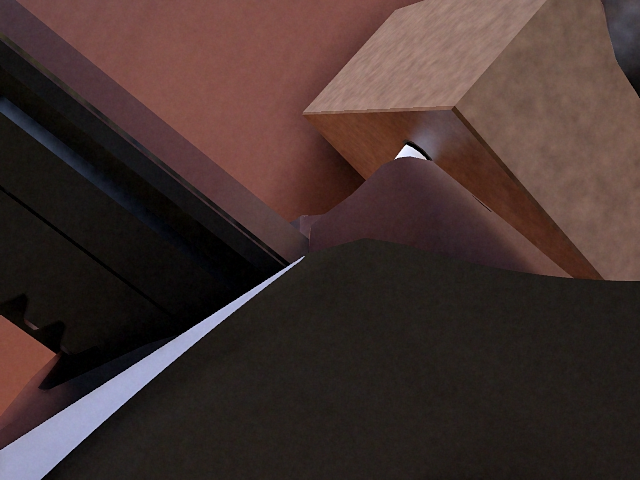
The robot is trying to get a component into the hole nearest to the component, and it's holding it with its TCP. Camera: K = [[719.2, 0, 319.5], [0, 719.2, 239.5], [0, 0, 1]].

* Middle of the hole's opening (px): [418, 153]
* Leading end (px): [416, 153]
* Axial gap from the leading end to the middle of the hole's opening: 1.0 mm
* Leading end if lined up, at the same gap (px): [414, 157]
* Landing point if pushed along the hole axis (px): [420, 149]
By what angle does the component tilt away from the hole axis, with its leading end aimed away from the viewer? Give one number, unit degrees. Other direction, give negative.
-5
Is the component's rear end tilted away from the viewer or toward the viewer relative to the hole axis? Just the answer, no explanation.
Away
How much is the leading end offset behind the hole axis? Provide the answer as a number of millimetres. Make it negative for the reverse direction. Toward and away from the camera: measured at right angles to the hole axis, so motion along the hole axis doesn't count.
-2.4
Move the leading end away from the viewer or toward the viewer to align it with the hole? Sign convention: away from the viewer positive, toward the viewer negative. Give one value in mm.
2.4
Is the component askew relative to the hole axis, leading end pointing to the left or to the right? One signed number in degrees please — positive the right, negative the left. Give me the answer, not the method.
-4
